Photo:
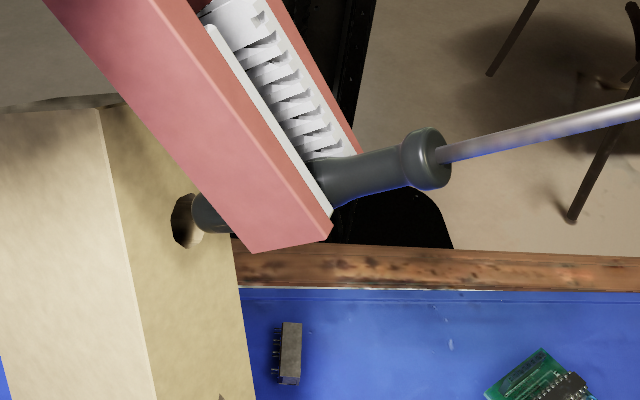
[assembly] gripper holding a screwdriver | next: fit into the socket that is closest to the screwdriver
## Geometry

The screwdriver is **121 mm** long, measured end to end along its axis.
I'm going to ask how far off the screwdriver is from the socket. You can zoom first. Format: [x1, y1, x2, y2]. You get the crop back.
[110, 150, 240, 280]
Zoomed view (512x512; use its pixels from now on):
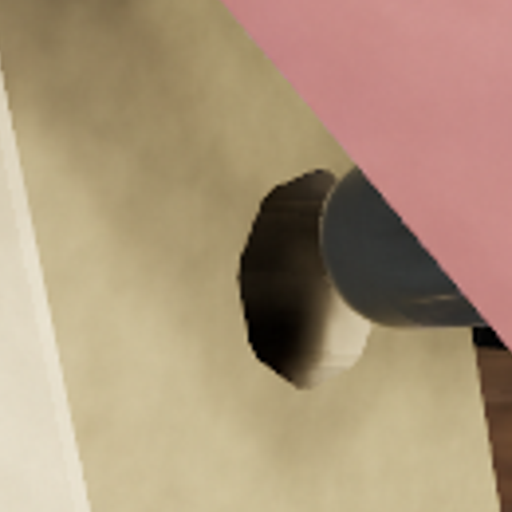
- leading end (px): [367, 249]
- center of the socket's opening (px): [313, 279]
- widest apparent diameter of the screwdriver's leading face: 165 px
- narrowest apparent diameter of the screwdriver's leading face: 121 px
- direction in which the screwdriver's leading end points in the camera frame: [-0.79, 0.18, 0.59]
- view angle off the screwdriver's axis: 44 deg
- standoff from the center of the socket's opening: 5.4 mm
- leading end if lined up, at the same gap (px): [386, 282]
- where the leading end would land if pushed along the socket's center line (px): [294, 245]
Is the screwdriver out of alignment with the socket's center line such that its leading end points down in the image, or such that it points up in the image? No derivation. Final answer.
down
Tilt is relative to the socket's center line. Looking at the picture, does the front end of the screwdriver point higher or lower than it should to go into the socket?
lower
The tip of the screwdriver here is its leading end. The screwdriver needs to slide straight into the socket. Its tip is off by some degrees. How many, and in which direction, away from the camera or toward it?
8 degrees, away from the camera.
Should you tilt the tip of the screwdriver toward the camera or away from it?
toward
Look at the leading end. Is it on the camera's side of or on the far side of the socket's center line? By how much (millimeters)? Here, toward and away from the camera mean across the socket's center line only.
camera's side, 1.8 mm
